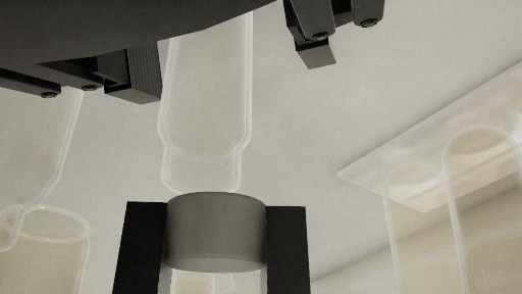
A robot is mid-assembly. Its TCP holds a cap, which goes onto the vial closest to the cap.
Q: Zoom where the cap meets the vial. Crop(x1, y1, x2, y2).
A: crop(110, 104, 300, 294)
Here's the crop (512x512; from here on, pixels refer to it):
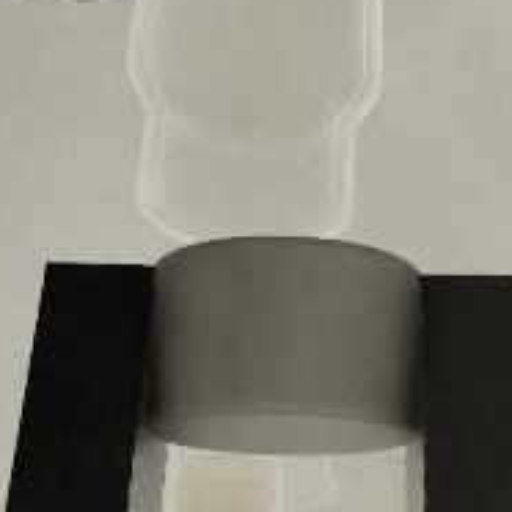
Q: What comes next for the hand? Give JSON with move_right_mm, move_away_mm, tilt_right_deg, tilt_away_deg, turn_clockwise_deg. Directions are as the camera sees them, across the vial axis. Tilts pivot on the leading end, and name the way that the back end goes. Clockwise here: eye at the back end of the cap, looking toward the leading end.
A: {"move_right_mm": -3.5, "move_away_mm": -2.2, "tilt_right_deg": 0, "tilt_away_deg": -12, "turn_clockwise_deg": 0}
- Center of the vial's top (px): [244, 221]
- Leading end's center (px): [288, 272]
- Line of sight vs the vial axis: 60°
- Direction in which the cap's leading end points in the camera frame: [0.01, -0.92, 0.38]
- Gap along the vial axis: 3.0 mm
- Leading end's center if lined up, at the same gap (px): [242, 255]
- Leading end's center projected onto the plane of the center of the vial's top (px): [290, 238]
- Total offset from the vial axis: 4.1 mm
